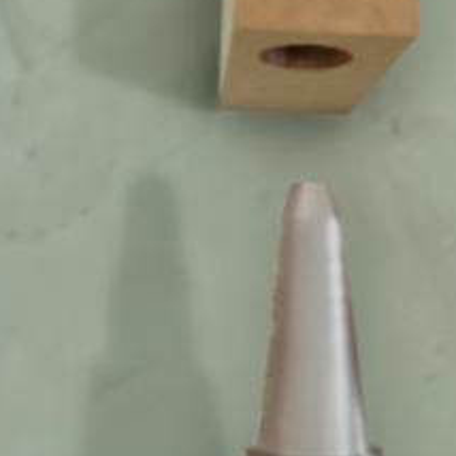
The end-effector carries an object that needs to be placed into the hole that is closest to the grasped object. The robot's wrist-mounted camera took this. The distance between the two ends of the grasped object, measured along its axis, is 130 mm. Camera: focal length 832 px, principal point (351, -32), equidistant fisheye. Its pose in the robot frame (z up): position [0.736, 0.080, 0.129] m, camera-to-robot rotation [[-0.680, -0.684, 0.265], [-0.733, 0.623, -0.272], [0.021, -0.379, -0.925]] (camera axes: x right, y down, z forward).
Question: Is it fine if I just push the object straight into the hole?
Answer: No. Shift the object 1 mm left and 3 mm to the far side. Then slide it straight in.

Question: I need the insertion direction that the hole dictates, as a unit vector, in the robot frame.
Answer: [0.74, -0.67, 0.00]

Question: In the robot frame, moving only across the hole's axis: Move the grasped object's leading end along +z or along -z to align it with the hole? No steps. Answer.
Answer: -z

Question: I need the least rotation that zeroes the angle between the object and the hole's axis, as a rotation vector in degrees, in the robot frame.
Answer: [1, 1, 0]

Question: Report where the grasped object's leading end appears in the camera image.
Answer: (310, 184)

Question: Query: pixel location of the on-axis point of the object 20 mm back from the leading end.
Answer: (310, 336)

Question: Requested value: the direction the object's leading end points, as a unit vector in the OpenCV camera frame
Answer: [-0.01, -0.93, 0.37]

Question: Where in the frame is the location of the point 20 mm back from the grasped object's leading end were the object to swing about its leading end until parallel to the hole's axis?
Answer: (311, 336)

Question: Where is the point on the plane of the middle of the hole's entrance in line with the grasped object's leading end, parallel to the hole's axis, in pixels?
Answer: (310, 52)
